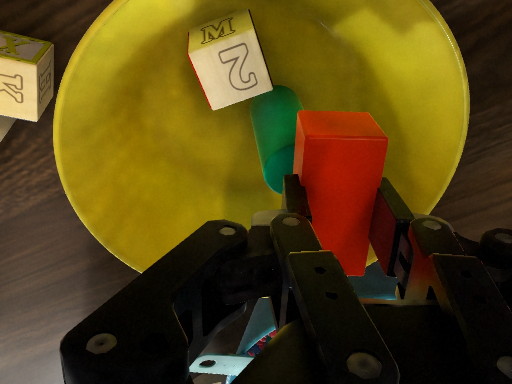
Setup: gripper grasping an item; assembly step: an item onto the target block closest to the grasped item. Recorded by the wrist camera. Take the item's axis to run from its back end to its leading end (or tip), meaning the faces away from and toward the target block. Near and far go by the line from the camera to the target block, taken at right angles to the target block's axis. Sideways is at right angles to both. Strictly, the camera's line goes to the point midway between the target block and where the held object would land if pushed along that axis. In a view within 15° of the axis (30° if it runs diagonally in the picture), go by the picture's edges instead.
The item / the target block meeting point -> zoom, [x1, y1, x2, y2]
[190, 70, 410, 290]
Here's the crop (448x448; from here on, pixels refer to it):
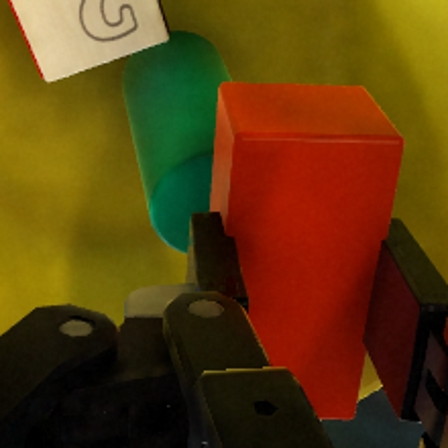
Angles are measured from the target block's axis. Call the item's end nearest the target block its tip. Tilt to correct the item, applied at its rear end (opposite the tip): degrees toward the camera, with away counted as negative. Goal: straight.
-11.6°
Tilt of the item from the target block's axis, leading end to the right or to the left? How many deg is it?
2.4° right
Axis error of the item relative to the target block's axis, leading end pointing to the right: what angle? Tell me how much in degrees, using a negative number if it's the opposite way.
2.4
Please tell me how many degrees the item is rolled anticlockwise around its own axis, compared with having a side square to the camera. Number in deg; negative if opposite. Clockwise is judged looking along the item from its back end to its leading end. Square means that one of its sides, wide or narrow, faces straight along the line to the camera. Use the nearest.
-21.9
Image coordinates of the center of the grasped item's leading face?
(276, 219)
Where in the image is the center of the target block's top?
(214, 207)
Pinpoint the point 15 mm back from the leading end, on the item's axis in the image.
(286, 252)
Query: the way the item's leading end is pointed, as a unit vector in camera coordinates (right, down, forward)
[0.00, -0.47, 0.89]
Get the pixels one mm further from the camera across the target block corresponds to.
3.7
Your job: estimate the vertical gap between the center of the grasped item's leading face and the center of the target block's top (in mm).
8.2
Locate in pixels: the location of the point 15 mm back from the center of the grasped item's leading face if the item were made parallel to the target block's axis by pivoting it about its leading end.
(294, 263)
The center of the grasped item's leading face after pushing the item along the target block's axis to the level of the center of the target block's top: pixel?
(267, 197)
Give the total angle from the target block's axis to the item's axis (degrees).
11.9
